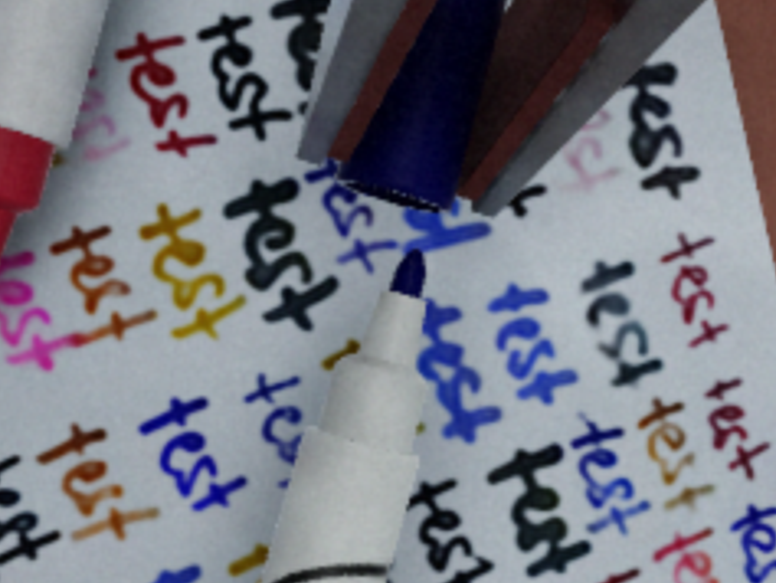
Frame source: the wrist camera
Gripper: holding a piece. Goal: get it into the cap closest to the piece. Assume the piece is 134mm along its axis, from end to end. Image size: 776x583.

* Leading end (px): [418, 247]
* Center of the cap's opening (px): [392, 197]
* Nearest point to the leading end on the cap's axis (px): [381, 238]
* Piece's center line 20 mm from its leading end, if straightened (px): [378, 392]
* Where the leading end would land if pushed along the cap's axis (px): [429, 206]
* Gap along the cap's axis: 5.8 mm
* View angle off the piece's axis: 83°
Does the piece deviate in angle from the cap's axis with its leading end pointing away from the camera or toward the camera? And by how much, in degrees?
2° away
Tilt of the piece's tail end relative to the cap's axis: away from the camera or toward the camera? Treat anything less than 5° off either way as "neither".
neither
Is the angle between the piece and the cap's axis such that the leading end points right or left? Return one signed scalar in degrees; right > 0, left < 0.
1
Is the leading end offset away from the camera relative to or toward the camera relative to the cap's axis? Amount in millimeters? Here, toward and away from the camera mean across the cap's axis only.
Unclear from this view: probably between 11.0 mm toward and 6.0 mm away. A closer look or another angle would help.
